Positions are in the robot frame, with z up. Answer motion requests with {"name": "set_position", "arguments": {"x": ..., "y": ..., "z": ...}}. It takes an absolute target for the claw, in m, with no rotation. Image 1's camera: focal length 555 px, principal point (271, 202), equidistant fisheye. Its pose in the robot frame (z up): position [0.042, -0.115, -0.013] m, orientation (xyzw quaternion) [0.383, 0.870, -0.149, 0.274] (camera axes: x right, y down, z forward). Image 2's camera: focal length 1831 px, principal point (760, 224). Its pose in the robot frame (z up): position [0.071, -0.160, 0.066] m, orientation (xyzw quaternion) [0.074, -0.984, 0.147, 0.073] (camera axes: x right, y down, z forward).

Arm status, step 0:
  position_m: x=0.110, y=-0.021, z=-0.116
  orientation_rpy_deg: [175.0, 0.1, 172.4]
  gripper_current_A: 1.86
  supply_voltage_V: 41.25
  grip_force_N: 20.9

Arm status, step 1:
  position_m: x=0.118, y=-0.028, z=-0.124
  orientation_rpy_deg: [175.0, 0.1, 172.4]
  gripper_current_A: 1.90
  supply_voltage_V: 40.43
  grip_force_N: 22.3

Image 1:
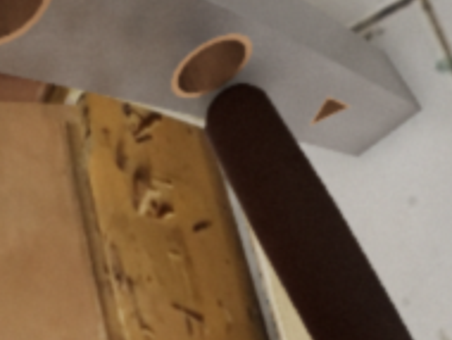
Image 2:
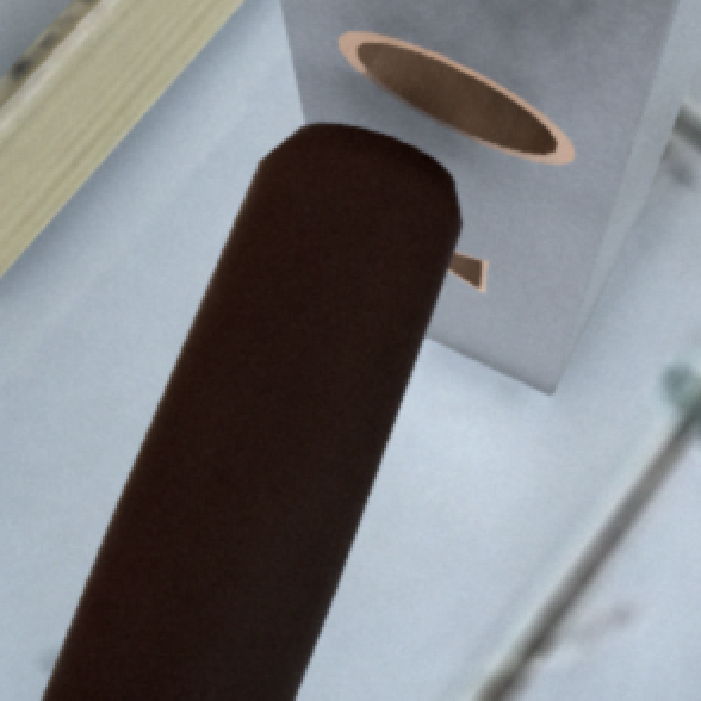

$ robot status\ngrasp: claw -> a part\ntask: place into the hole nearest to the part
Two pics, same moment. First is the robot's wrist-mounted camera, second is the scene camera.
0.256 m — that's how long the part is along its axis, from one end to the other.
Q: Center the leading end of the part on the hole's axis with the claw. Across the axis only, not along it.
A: {"name": "set_position", "arguments": {"x": 0.111, "y": -0.026, "z": -0.112}}
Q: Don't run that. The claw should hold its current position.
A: {"name": "set_position", "arguments": {"x": 0.118, "y": -0.028, "z": -0.124}}
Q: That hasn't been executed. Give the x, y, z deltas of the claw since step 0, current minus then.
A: x=0.008, y=-0.007, z=-0.008
